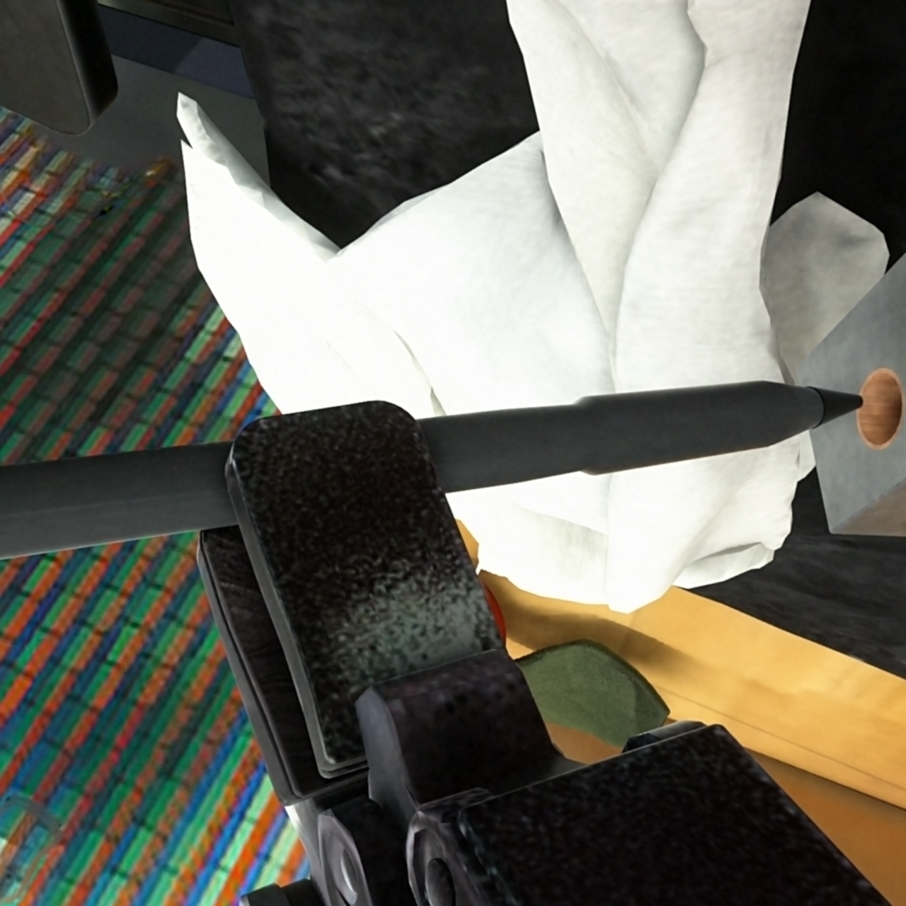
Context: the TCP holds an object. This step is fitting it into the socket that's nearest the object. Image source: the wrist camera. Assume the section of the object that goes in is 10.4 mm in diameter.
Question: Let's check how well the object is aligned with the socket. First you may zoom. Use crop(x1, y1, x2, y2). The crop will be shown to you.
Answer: crop(536, 180, 906, 550)
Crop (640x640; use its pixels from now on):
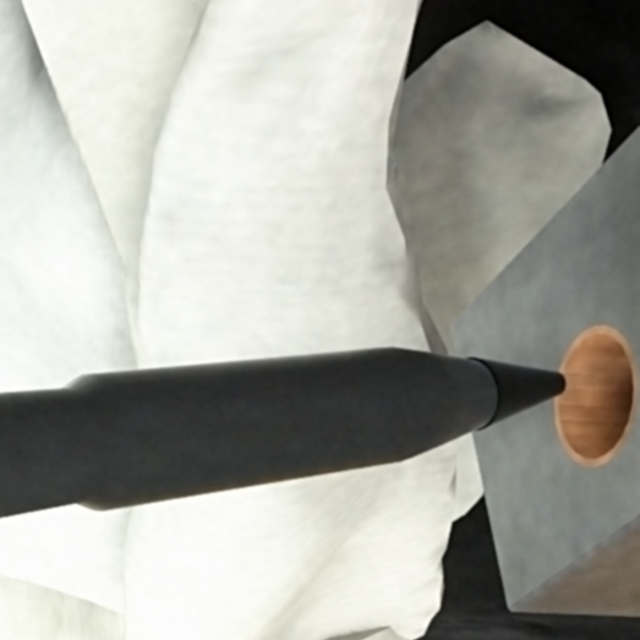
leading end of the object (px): [557, 383]
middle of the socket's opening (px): [594, 396]
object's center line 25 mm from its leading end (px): [335, 411]
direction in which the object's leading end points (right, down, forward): [0.91, -0.12, 0.40]
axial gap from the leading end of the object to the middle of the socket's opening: 8 mm
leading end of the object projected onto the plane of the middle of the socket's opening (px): [639, 388]
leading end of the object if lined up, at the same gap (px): [515, 391]

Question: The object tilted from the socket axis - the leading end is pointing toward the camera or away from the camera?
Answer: away

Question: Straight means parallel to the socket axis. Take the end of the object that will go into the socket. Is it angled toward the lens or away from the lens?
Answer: Away from the lens

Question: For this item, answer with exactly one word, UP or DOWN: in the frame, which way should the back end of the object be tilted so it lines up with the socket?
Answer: UP

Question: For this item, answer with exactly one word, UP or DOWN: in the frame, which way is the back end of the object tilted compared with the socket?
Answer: DOWN

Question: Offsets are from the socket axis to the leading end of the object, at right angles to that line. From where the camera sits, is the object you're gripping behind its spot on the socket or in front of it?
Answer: In front

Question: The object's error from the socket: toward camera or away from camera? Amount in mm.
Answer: Toward camera, 7 mm.
